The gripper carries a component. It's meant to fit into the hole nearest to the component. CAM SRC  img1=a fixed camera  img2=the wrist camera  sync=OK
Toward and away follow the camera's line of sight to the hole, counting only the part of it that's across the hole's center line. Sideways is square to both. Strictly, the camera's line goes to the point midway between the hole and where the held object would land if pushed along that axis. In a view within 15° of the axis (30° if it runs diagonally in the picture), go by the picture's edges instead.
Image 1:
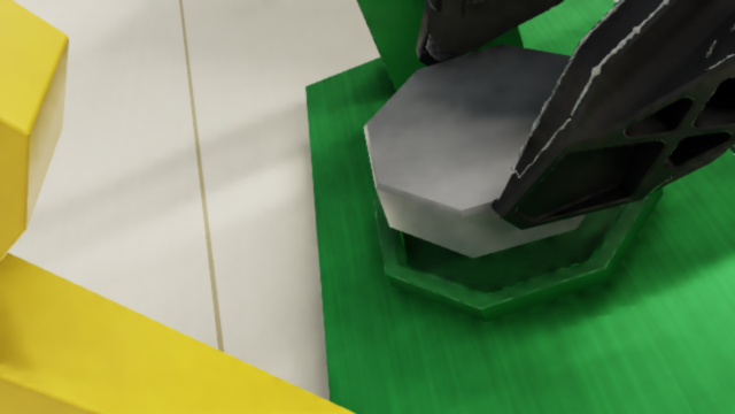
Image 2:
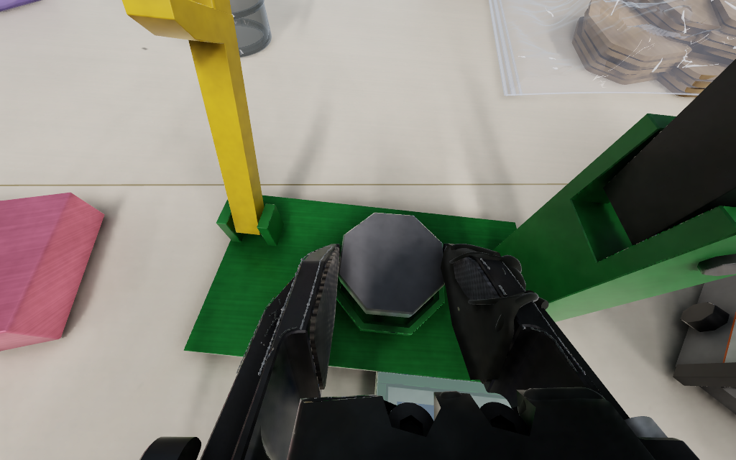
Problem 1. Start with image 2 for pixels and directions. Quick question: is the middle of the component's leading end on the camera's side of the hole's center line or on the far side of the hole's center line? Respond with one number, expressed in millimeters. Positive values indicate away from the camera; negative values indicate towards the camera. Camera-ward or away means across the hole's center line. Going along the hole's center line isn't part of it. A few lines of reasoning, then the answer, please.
Image 2: leading end at (389, 266), hole at (388, 273)
Image 1: leading end at (493, 166), hole at (505, 190)
Let g be the gap along the axis, d the offset away from image 2's camera, and s the offset to the right in image 2
s ≈ -0.7 mm
In image 2 it looks 3.1 mm out along the axis: 0.37 g + 0.93 d + 0.01 s = 3.1
In image 1 it looks 5.1 mm out along the axis: 0.74 g + 0.17 d + 0.65 s = 5.1
Solving: g = 7.4 mm, d = 0.4 mm
Answer: 0.4

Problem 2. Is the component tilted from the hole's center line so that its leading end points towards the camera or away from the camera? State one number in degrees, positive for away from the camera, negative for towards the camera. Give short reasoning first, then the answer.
If it were straight, the component would be seen about 24° from end-on
It's seen about 18° from end-on
Its upper end leans 24 - 18 = 6° towards the camera, so its leading end points away from the camera
Answer: 6
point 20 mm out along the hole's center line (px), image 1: (478, 113)
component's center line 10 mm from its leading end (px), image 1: (485, 126)
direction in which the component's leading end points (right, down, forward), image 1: [0.27, 0.69, 0.67]
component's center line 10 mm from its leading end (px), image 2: (391, 259)
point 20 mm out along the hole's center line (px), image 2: (394, 256)
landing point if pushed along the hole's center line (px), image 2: (387, 272)
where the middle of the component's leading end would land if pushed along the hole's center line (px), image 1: (503, 193)

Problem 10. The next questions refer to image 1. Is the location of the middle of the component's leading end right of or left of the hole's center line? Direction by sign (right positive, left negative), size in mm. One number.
-0.5

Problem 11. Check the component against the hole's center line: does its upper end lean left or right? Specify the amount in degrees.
right, 5°

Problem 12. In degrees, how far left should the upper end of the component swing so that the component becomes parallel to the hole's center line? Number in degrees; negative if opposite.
5
